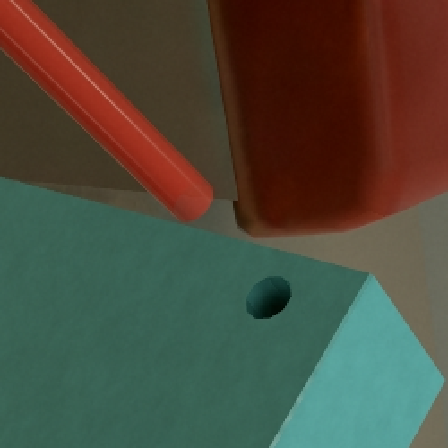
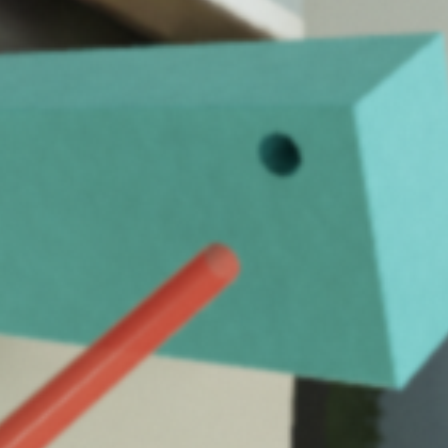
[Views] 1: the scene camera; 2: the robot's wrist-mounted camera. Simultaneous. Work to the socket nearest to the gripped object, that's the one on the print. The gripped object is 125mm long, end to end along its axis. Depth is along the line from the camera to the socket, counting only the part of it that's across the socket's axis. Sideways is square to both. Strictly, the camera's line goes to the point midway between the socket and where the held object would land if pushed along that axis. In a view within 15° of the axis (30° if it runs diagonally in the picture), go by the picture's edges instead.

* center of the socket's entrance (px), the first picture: (268, 297)
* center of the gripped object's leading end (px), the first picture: (193, 202)
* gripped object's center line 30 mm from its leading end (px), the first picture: (20, 29)
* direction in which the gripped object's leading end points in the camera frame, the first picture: [0.51, 0.43, 0.74]
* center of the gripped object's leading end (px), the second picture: (221, 261)
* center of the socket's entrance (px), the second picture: (279, 155)
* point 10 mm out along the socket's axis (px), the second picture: (243, 184)
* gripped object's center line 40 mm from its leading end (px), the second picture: (18, 438)
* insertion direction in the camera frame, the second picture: [0.61, -0.50, 0.61]
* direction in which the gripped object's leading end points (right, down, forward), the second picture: [0.65, -0.54, 0.53]
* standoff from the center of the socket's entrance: 27.0 mm
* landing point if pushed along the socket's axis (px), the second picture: (321, 174)
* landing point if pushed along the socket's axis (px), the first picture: (294, 325)

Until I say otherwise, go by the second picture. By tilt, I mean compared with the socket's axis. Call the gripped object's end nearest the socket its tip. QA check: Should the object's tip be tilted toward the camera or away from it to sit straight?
The tip should be tilted 5° away from the camera.

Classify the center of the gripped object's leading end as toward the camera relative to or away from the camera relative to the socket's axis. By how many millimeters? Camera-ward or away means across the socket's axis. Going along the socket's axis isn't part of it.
toward, 3.4 mm

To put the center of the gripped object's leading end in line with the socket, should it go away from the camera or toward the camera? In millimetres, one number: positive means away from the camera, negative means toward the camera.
3.4

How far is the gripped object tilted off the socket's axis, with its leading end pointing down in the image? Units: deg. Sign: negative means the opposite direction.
0

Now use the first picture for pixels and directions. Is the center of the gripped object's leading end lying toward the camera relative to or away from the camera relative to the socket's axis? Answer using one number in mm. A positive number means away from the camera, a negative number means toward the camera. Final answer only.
-6.8

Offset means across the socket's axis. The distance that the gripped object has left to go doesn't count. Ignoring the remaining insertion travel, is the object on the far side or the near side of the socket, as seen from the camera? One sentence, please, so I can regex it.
It is on the near side.
